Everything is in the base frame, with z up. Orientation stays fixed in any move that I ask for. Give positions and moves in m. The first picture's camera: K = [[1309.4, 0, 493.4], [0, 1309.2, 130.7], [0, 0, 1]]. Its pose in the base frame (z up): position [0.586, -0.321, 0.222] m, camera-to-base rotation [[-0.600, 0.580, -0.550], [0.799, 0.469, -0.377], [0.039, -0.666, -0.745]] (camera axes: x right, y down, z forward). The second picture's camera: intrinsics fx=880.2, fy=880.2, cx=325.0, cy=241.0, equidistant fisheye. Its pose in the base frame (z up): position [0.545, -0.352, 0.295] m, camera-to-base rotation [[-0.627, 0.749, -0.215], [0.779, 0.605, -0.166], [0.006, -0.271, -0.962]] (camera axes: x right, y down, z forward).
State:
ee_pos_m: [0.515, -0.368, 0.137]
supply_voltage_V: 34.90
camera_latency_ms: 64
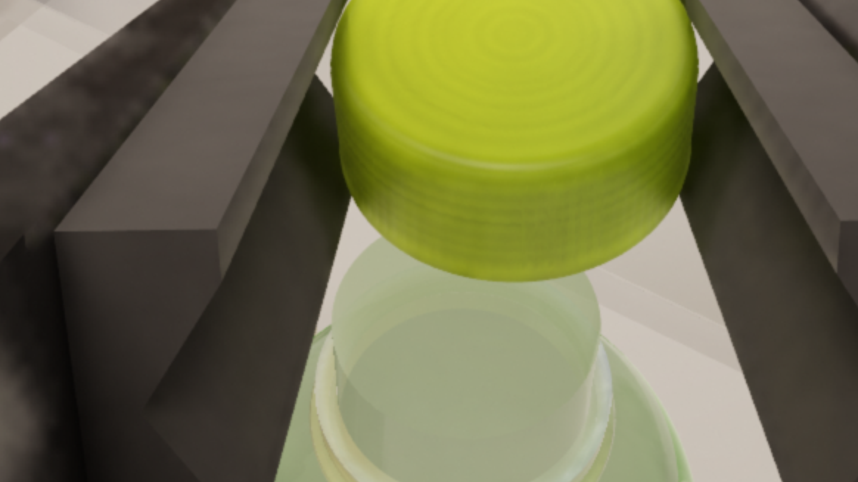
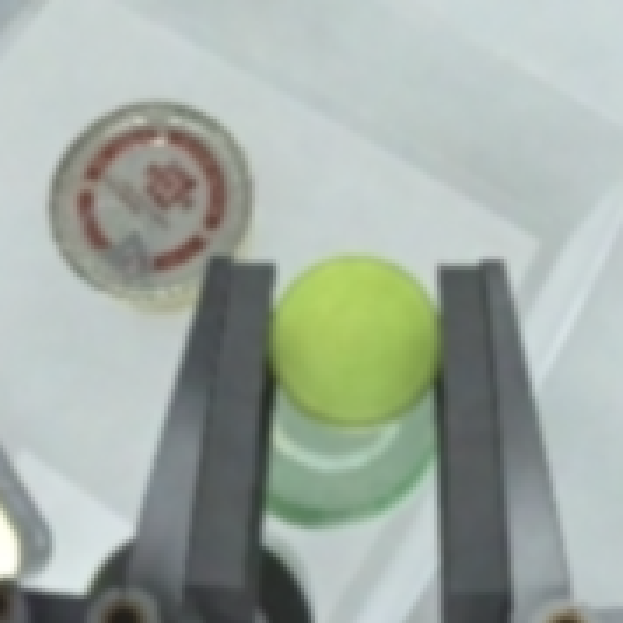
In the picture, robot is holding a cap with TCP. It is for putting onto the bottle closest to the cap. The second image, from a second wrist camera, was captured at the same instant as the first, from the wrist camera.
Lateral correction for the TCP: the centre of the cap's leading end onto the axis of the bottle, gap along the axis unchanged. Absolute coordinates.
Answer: [0.522, -0.367, 0.137]
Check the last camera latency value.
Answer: 64 ms
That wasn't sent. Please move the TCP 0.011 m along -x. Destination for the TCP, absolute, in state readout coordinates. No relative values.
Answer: [0.504, -0.368, 0.137]
